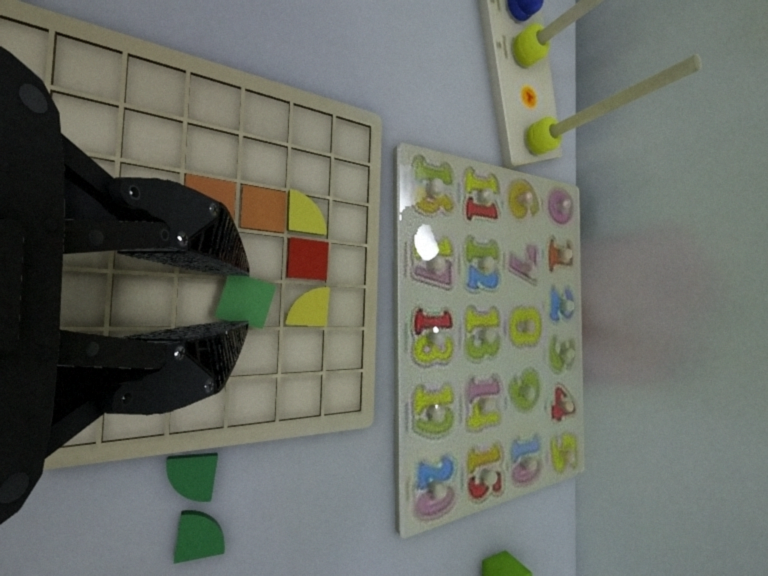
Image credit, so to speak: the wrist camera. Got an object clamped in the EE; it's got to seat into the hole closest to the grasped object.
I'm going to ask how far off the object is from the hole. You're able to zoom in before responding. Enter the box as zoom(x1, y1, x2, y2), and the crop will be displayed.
zoom(150, 220, 310, 380)
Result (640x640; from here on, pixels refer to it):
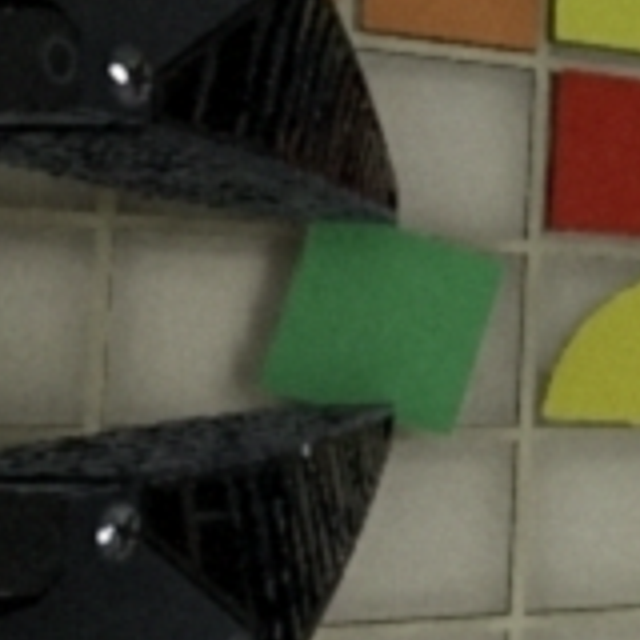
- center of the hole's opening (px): [432, 337]
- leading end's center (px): [381, 322]
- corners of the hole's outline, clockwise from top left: [339, 241], [528, 252], [519, 427], [329, 427]
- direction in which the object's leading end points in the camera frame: [-0.55, 0.04, 0.83]
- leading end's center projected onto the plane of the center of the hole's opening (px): [371, 321]

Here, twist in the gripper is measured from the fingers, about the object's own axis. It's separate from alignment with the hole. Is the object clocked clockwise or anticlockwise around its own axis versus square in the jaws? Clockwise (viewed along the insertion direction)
clockwise

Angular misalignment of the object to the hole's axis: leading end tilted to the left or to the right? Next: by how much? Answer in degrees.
Hard to tell from this view: probably between 27.0° left and 2.0° right. I'd look again from closer, or from another side.

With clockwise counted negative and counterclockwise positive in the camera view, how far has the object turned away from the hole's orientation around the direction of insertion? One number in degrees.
-14.7°

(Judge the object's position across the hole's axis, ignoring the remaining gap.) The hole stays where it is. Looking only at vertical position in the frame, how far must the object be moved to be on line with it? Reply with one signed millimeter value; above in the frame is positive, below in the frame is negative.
-2.5 mm

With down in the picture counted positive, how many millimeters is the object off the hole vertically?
-2.5 mm

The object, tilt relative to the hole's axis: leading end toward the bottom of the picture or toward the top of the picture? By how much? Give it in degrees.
Hard to tell from this view: somewhere between 14.0° up and 17.0° down. I'd look again from closer, or from another side.
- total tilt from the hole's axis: 6.5°
